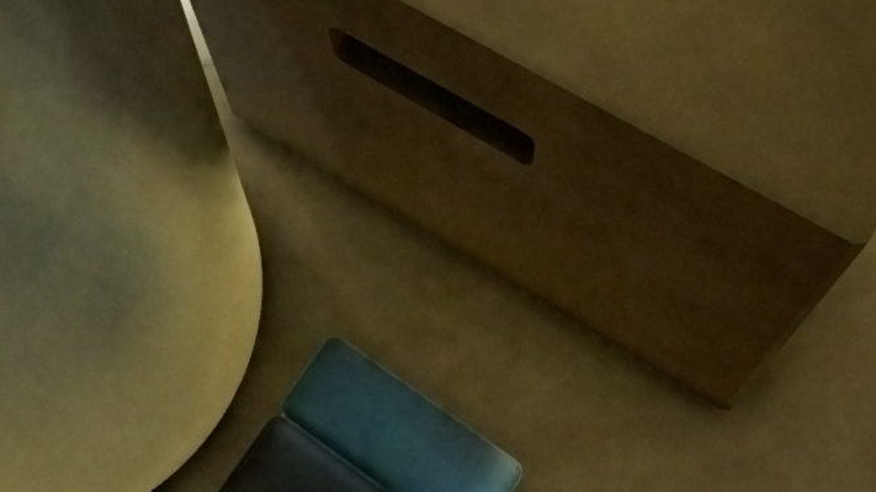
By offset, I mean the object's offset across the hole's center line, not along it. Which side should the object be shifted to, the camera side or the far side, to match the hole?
The camera side, 6.5 mm.
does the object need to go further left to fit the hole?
yes
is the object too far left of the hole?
no
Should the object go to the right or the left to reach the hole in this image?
The left
